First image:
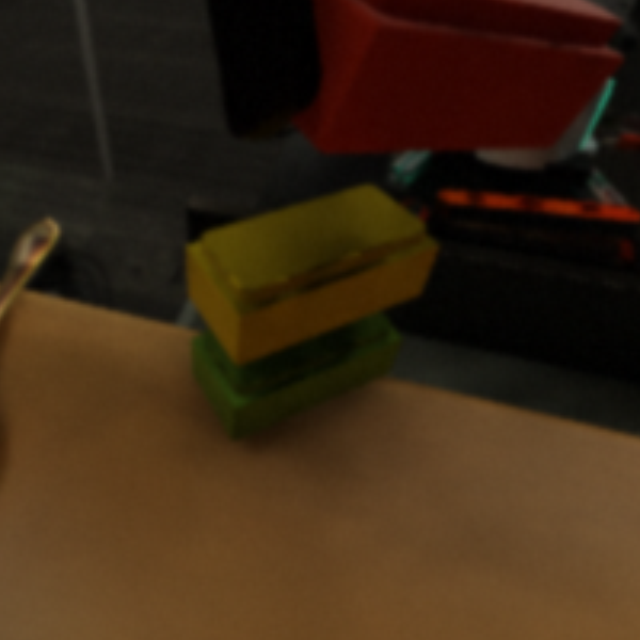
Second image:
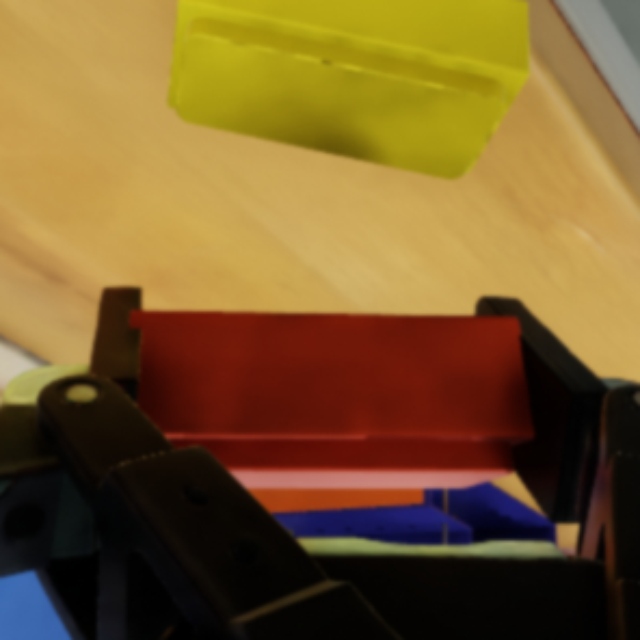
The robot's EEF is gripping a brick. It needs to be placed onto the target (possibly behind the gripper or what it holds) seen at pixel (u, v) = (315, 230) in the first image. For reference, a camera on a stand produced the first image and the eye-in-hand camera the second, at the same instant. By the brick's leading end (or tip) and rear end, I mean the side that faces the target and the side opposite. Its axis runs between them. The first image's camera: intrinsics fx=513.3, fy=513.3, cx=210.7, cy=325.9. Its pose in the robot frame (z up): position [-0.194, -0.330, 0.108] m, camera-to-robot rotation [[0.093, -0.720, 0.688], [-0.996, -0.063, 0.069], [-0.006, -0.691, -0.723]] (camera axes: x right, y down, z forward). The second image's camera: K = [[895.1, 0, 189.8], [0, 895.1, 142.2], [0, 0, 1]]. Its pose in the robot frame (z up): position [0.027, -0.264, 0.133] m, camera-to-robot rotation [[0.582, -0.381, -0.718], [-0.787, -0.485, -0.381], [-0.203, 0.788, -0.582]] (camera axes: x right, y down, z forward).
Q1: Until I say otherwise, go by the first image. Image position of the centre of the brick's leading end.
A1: (401, 105)
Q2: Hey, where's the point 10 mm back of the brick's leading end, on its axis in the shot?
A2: (429, 55)
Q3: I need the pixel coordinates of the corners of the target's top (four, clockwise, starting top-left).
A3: (196, 233), (371, 181), (433, 228), (243, 293)
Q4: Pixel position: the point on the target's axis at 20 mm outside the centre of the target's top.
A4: (326, 162)
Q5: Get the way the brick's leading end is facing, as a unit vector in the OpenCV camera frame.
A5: [-0.26, 0.64, 0.73]
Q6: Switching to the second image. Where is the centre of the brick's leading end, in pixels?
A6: (308, 337)
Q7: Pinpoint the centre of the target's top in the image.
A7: (330, 112)
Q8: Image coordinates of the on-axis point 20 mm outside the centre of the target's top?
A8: (317, 199)
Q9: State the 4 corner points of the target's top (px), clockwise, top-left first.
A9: (184, 31), (512, 101), (461, 184), (173, 121)
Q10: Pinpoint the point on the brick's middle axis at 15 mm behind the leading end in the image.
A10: (314, 425)
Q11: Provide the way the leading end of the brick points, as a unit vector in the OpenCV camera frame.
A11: [0.00, -0.89, 0.45]
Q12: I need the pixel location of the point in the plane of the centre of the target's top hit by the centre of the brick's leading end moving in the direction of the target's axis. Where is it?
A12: (332, 161)
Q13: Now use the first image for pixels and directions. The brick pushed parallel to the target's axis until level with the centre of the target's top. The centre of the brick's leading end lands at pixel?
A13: (361, 258)
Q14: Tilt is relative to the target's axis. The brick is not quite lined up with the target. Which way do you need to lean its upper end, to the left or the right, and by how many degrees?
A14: To the left, 15°
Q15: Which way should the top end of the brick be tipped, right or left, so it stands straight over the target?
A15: It should be tipped left.
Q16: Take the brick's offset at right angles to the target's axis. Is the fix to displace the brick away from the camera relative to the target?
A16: Yes
